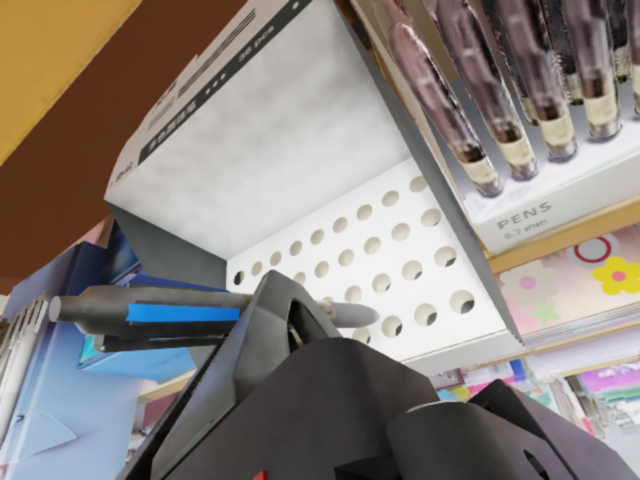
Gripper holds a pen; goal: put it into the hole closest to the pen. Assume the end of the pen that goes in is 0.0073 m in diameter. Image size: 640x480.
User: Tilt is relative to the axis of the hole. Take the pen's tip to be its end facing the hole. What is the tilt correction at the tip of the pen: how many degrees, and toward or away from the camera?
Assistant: 9° toward the camera
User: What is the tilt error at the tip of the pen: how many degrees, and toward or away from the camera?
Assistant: 9° away from the camera
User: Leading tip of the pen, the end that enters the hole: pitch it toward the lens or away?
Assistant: Toward the lens
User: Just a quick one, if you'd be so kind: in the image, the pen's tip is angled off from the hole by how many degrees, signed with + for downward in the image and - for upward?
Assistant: -11°
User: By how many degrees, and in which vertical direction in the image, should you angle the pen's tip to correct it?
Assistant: 11° down
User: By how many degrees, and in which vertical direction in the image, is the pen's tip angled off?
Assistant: 11° up
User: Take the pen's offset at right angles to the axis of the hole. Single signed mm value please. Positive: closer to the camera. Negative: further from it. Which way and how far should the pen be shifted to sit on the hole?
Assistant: 2.7
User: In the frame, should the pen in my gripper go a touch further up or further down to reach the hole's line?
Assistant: down
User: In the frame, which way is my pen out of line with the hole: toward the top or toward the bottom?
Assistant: top
